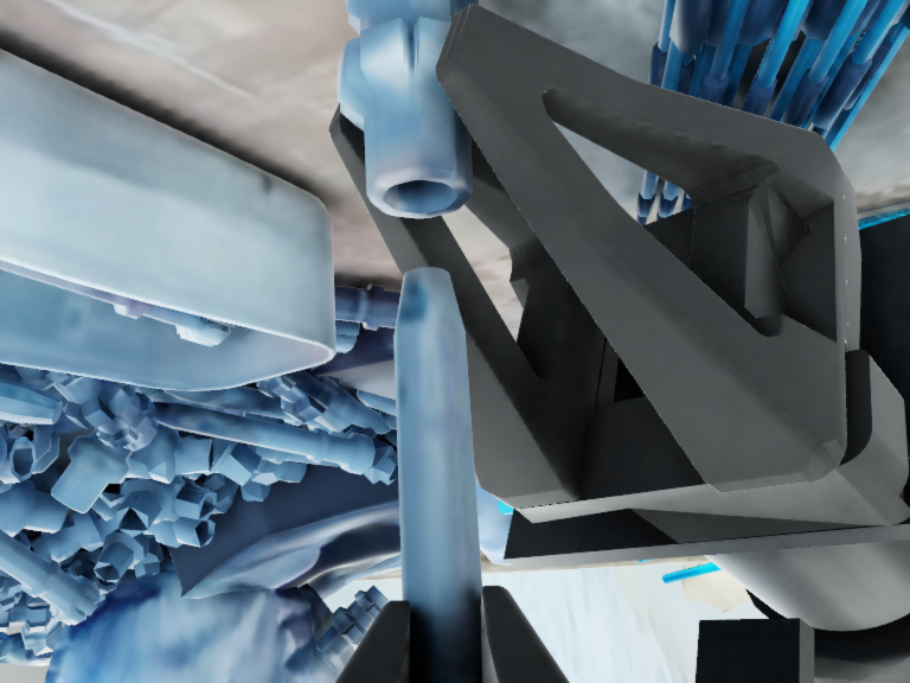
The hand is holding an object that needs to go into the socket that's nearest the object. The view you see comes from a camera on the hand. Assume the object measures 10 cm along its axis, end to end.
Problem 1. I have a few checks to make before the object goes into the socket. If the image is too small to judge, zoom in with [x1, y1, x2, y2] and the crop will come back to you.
[30, 50, 550, 570]
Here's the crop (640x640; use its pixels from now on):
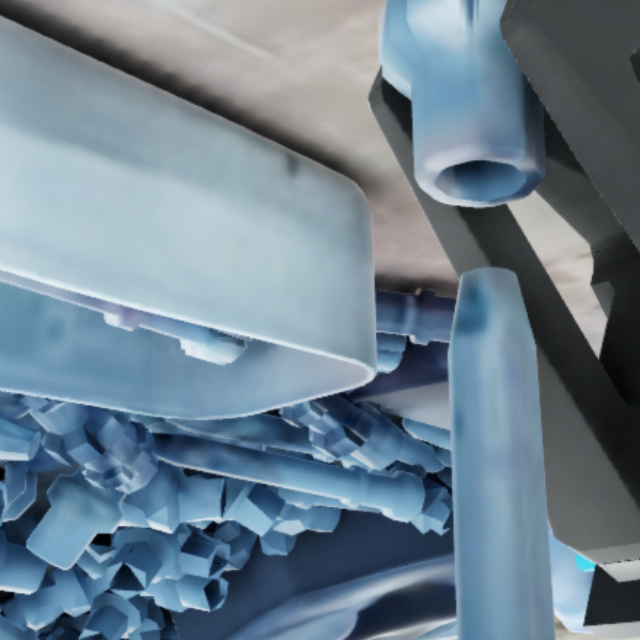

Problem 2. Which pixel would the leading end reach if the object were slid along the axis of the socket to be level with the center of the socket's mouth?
[484, 206]

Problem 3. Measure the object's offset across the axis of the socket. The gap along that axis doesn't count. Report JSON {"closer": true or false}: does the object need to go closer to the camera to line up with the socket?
{"closer": true}

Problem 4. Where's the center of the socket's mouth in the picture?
[480, 181]

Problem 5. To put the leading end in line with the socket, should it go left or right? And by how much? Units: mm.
left, 0.3 mm

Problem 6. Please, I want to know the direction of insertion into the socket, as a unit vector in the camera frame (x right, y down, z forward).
[-0.06, -0.96, 0.28]

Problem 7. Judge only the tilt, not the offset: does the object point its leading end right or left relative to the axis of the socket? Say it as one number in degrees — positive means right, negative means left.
0

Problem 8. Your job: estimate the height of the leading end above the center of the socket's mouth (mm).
9.3 mm

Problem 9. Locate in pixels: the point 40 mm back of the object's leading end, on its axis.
[506, 620]

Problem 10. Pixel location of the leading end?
[488, 277]
